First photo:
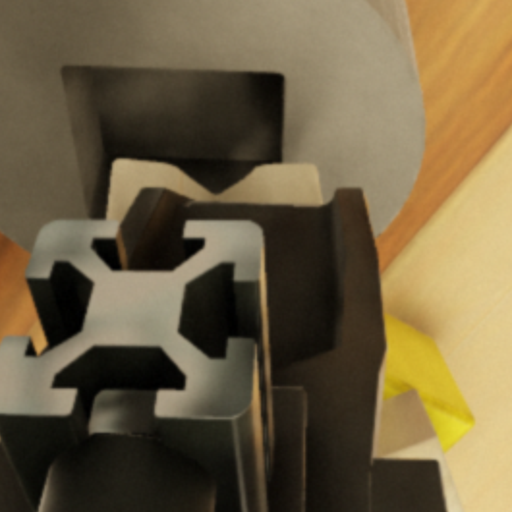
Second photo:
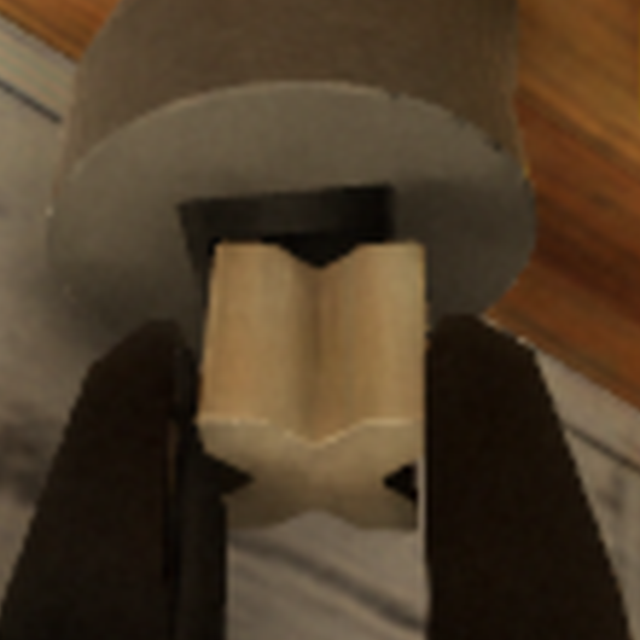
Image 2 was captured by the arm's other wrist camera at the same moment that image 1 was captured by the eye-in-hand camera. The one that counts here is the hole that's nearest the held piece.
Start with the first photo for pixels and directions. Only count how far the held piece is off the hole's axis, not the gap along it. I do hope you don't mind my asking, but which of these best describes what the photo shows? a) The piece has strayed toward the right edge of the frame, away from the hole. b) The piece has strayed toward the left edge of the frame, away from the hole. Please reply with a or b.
a

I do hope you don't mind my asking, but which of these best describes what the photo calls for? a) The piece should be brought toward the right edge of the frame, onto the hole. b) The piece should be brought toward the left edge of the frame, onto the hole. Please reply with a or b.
b

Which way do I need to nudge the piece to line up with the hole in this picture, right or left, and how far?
Left, 5.7 mm

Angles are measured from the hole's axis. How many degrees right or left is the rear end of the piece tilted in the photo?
5° right.

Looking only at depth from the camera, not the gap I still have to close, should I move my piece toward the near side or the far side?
Toward the near side.

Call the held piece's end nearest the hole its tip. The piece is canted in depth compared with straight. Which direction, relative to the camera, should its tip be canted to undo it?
Toward the camera

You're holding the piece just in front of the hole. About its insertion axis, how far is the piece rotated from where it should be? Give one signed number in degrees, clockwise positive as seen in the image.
+3°
